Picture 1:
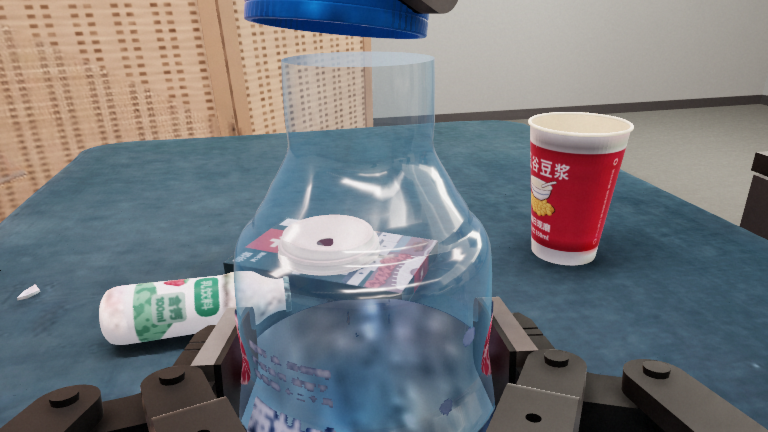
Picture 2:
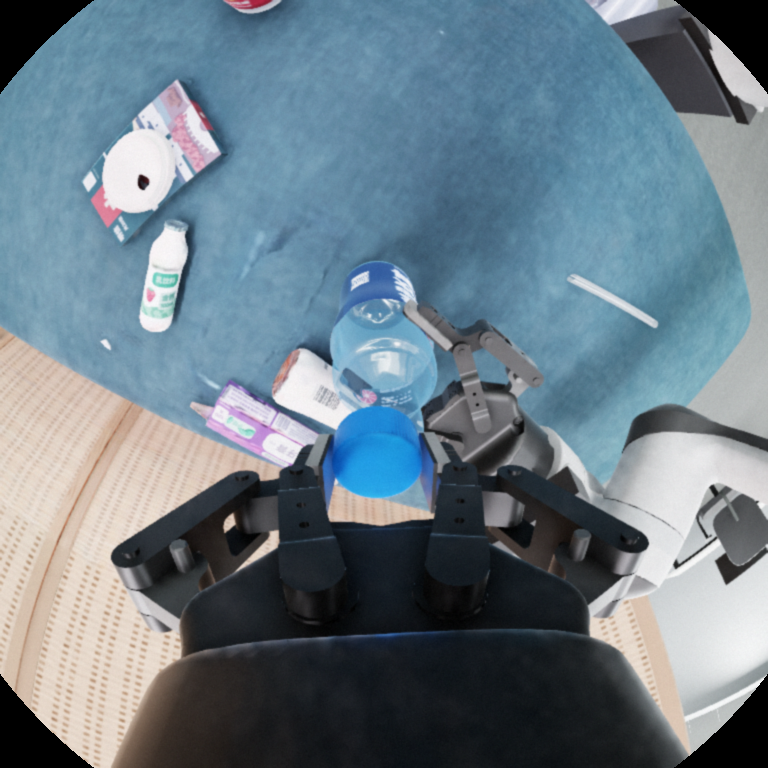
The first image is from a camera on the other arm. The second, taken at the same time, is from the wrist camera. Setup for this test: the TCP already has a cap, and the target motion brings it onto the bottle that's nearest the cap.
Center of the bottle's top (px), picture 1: (358, 57)
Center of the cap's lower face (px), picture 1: (336, 29)
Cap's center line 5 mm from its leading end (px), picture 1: (338, 5)
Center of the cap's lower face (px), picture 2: (376, 441)
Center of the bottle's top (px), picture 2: (390, 432)
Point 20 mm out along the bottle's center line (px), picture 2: (393, 463)
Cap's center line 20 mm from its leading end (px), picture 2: (377, 469)
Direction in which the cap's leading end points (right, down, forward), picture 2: [-0.04, -0.47, 0.88]
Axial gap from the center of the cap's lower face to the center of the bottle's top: 5.6 mm
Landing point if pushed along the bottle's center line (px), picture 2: (376, 432)
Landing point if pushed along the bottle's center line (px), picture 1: (338, 55)

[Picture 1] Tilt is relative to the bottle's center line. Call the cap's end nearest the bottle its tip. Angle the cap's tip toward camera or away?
away

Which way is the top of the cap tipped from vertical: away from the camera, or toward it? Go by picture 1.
away

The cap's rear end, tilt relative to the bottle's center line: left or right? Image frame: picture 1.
Right

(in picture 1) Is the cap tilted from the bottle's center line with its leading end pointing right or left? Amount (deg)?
Left, 6 degrees

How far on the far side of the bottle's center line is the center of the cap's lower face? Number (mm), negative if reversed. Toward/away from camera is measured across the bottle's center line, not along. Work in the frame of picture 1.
+5.7

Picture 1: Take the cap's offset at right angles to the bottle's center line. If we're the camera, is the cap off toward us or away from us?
away from us

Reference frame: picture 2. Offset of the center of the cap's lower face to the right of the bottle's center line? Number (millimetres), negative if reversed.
-7.2

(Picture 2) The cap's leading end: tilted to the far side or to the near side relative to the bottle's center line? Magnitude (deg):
Far side, 9 degrees

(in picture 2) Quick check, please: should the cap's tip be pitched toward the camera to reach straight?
Yes
